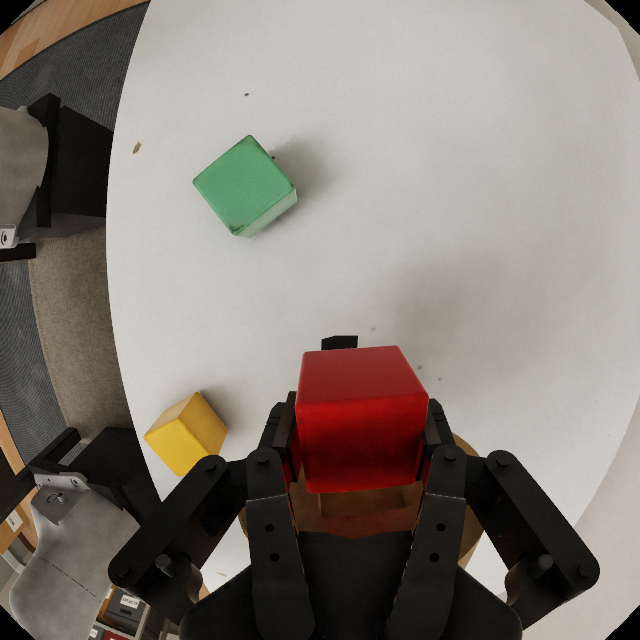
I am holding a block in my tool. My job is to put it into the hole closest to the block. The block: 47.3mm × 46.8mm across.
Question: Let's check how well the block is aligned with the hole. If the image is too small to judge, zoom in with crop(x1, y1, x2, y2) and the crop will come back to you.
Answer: crop(260, 340, 520, 600)
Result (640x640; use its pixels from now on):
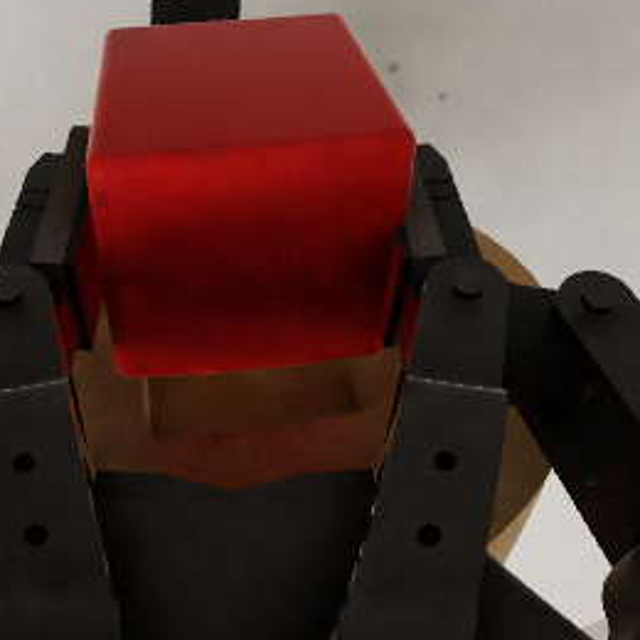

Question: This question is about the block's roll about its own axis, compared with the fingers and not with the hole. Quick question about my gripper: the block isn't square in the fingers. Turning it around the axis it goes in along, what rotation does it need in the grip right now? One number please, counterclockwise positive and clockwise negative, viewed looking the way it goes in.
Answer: -5.5°

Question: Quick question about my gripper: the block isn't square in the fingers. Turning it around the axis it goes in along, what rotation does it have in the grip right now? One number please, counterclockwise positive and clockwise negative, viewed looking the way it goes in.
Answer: 5.5°

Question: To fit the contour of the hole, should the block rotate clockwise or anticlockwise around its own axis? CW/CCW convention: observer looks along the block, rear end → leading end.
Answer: anticlockwise

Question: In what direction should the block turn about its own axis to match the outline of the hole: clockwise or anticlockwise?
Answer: anticlockwise

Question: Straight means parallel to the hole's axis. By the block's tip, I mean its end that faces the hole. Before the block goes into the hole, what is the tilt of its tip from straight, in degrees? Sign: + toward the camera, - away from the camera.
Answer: -4.1°

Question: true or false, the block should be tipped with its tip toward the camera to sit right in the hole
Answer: true
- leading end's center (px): x=240, y=285
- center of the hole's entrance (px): x=258, y=337
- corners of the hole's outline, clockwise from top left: x=137, y=278, x=341, y=253, x=407, y=400, x=145, y=439
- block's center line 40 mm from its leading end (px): x=238, y=112
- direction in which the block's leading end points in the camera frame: [0.07, 0.95, 0.30]
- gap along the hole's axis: 15.2 mm
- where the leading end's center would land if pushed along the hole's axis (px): x=241, y=339
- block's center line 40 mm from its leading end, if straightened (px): x=235, y=104
